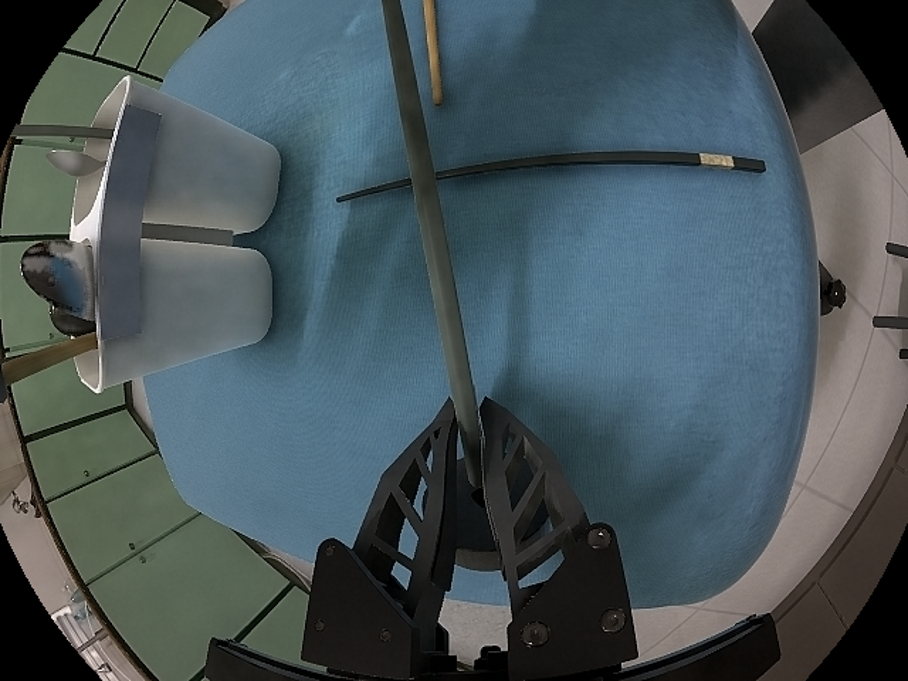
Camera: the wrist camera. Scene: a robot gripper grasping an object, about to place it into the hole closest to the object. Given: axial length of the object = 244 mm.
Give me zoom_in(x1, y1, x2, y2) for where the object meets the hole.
zoom_in(420, 390, 570, 540)
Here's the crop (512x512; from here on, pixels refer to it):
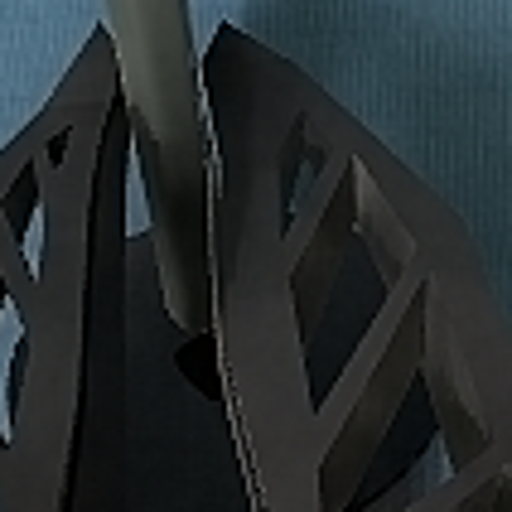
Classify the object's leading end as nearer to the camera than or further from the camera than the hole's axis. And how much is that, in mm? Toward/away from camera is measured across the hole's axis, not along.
Nearer, 3.9 mm
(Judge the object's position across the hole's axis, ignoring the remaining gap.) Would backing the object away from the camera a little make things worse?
No
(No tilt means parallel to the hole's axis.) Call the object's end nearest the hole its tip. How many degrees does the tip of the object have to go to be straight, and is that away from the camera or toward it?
3°, away from the camera
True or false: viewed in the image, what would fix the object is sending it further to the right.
True
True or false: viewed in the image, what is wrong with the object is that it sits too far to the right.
False
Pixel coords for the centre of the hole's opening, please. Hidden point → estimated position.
[227, 358]
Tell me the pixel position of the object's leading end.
[202, 315]
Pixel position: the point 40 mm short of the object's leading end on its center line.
[151, 33]
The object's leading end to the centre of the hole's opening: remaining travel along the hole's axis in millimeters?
13.6 mm
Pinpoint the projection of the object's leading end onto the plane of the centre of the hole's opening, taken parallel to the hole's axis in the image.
[214, 384]
